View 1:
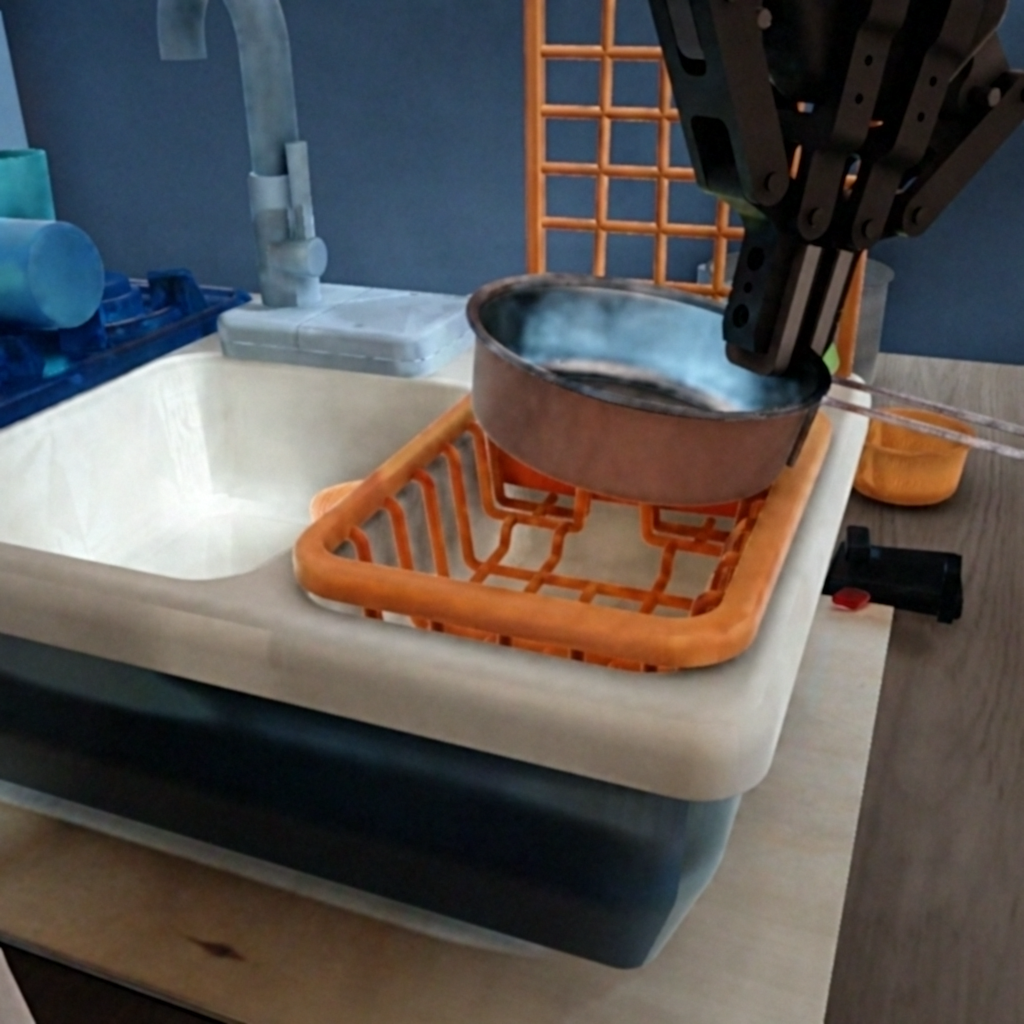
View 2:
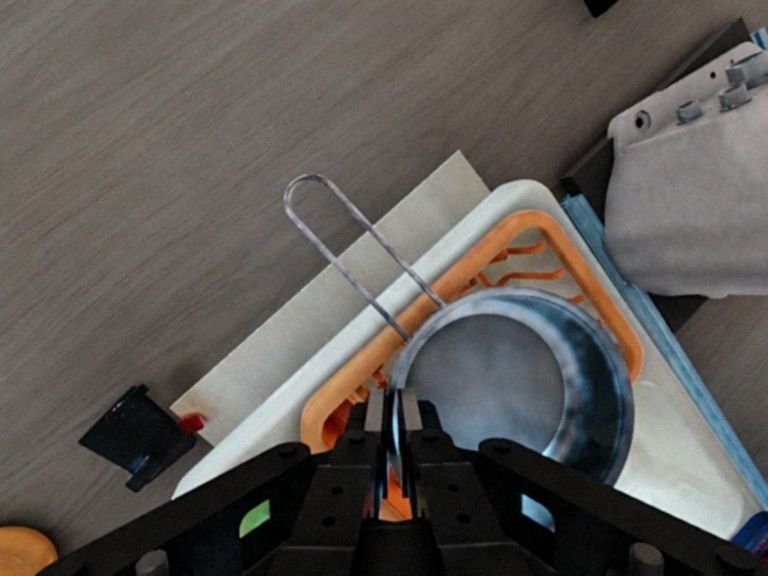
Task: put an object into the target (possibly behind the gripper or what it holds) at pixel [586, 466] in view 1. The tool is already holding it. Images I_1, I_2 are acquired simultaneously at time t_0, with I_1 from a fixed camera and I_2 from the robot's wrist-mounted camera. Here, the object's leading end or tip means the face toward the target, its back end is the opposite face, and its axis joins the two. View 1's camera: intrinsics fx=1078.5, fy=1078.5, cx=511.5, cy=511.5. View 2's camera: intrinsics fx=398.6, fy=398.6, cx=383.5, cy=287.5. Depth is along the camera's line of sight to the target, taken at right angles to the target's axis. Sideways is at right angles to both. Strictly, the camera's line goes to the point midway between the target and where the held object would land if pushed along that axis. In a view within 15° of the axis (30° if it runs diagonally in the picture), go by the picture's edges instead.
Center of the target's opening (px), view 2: (494, 395)
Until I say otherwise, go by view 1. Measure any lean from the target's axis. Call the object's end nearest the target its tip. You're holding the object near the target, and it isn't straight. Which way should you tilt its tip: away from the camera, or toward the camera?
toward
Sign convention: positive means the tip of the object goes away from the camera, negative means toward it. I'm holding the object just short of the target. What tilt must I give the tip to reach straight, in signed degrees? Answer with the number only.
-2.3
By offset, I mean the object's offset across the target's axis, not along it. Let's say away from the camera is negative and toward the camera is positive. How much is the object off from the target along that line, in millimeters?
-1 mm
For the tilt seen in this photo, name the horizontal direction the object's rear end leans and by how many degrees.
Right, 10.5°
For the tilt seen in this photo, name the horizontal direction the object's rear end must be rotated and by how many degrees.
Left, 10.5°
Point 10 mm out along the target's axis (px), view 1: (587, 434)
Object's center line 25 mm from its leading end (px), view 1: (644, 350)
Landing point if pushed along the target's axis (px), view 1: (624, 465)
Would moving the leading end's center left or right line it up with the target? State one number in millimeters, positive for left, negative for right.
11
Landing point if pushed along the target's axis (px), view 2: (475, 388)
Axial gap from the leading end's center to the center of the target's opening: 10 mm
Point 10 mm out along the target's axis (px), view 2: (505, 403)
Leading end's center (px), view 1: (625, 433)
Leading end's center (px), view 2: (485, 396)
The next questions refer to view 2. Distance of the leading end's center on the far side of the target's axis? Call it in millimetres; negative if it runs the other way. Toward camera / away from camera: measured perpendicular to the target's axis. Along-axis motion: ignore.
-10
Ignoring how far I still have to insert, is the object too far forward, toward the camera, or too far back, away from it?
It's too far forward.
